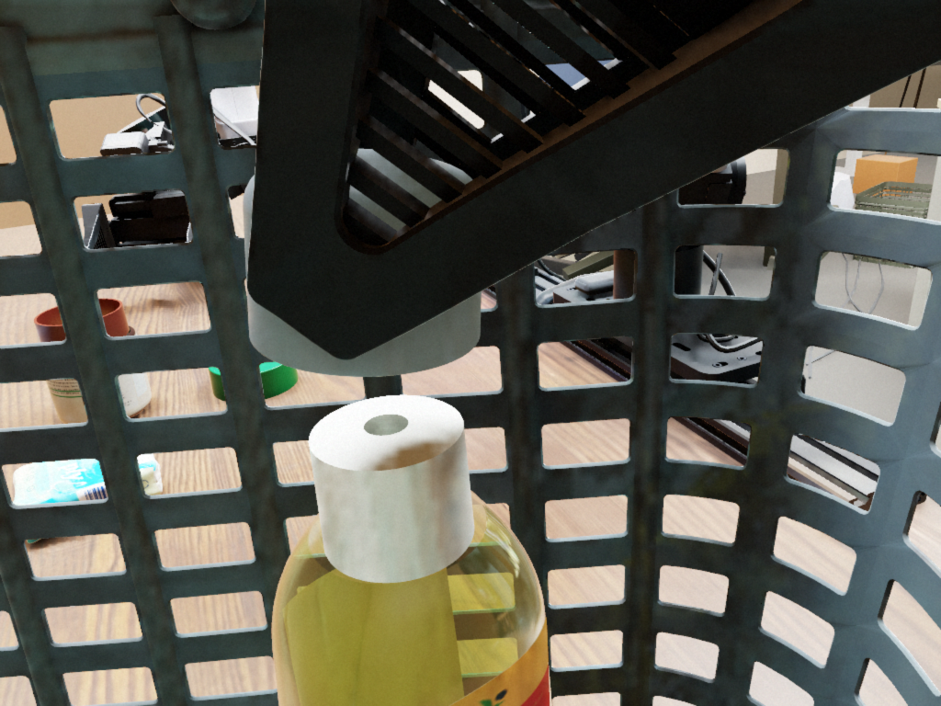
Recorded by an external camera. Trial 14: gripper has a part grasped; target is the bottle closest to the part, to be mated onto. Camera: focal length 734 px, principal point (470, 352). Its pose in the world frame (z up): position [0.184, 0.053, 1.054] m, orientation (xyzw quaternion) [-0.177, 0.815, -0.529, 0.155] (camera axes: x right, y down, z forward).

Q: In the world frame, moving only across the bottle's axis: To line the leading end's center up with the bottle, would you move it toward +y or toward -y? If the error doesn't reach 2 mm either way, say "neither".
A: -y
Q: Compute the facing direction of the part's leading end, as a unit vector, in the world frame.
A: [0.09, 0.06, -0.99]
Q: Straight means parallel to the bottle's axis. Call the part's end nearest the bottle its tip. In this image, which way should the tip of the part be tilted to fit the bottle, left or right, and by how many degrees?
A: Right, 6 degrees
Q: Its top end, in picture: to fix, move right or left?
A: left
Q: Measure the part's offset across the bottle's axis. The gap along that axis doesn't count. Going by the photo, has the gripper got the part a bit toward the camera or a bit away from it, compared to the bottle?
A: A bit toward the camera, 13 mm.
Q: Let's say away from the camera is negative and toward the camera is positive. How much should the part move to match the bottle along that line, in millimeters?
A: -13 mm
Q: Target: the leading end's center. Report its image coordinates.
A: (367, 330)
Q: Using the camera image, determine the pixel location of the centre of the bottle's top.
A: (386, 424)
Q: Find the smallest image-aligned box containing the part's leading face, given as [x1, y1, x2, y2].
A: [249, 295, 479, 377]
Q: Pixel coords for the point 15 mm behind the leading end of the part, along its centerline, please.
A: (366, 232)
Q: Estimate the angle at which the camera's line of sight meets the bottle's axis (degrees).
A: 62
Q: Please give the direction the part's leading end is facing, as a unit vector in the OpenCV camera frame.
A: [-0.05, 0.92, 0.38]
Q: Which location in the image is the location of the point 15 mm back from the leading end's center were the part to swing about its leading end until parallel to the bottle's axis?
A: (354, 232)
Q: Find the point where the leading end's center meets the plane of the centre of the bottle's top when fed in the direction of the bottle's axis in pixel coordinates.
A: (384, 461)
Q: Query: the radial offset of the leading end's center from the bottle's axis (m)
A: 0.013
